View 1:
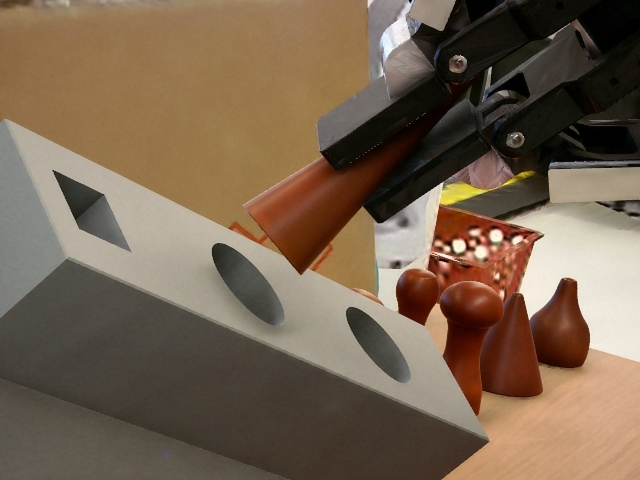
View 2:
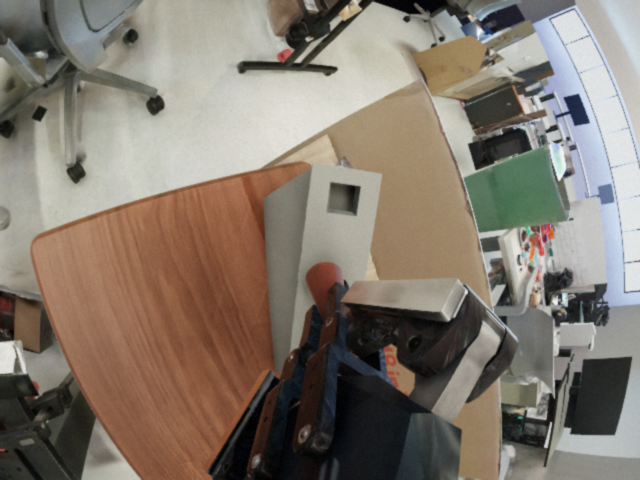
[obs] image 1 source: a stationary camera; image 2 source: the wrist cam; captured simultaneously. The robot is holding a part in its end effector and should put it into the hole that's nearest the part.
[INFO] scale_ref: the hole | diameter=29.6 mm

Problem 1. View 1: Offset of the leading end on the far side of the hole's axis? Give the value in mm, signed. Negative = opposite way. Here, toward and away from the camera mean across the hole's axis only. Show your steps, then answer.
View 1: leading end at x=271, y=240, hole at x=248, y=284
View 2: leading end at x=324, y=277, hole at x=329, y=292
Let g be the gap along the axis, d the offset away from view 1's camera, and s the offset downward in view 1
s ≈ -5.0 mm
In view 1 it looks 12.3 mm out along the axis: 0.94 g + 0.33 d = 12.3
In view 2 it looks -10.0 mm out along the axis: 0.38 g + 0.85 d + 0.36 s = -10.0
Solving: g = 19.5 mm, d = -18.4 mm
=> -18.4
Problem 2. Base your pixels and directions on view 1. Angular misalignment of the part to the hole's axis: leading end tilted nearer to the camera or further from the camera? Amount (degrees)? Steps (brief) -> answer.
If it were straight, the part would be seen about 72° from end-on
It's seen about 90° from end-on
Its back end leans 90 - 72 = 18° further from the camera, so its leading end points nearer to the camera
=> 18 degrees nearer
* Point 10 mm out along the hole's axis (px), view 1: x=274, y=262
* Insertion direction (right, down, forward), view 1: [-0.73, 0.62, 0.29]
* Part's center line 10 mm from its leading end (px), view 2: x=326, y=287
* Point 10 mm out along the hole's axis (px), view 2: x=330, y=298
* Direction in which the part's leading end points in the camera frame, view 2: [-0.15, -0.47, 0.87]
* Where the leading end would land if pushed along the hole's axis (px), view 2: x=323, y=268
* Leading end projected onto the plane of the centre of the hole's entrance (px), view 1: x=219, y=284
